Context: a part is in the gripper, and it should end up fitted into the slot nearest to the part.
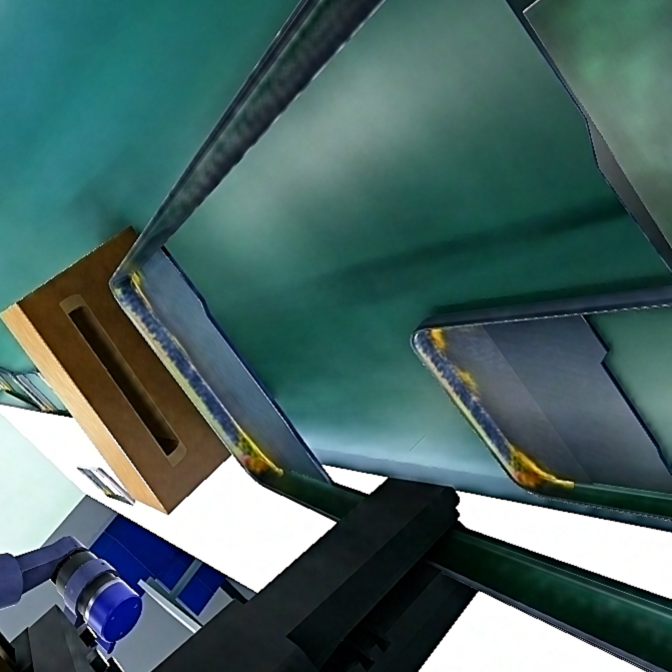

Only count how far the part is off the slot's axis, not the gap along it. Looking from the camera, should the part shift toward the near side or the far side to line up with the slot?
Far side
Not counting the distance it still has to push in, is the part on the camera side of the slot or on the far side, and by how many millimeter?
On the camera side, 9.7 mm.
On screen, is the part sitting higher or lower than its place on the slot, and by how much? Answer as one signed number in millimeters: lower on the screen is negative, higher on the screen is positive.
+0.8 mm
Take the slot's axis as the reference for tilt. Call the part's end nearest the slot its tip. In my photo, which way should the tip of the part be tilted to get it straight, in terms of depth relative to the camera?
Toward the camera
